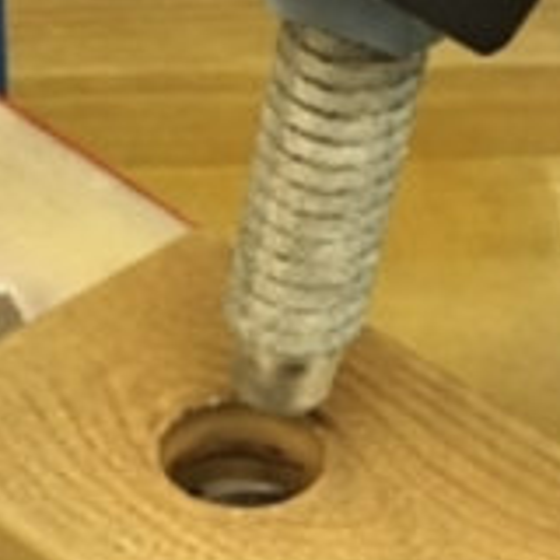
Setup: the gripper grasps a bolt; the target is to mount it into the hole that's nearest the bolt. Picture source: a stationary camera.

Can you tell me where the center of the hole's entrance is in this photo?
[243, 450]

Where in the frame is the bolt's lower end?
[278, 384]

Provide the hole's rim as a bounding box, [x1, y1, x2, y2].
[159, 399, 326, 505]

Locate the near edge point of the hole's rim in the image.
[241, 505]

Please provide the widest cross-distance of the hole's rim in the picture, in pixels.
168

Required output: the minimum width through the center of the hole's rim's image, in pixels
106

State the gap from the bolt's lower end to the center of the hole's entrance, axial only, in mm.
3.3

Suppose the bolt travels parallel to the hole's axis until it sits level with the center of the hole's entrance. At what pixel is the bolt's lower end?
[277, 415]

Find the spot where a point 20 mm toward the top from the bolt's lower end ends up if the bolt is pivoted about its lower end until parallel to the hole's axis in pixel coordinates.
[284, 184]

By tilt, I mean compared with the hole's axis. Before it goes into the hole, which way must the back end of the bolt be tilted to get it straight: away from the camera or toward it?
The back end must be tilted 4° away from the camera.

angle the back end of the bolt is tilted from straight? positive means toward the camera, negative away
+4°

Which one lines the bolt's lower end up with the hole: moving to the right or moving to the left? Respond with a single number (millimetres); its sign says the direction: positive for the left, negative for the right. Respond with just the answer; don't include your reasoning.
2.7

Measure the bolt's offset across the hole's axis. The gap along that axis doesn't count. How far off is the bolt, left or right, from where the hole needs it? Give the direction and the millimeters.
2.7 mm right

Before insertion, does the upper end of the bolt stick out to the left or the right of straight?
right

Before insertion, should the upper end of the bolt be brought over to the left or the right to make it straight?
left

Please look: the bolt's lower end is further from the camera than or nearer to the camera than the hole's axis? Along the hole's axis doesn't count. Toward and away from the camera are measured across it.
further

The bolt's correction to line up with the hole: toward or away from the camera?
Toward

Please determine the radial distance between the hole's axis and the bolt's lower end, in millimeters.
5.3

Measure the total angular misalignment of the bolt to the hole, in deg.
8
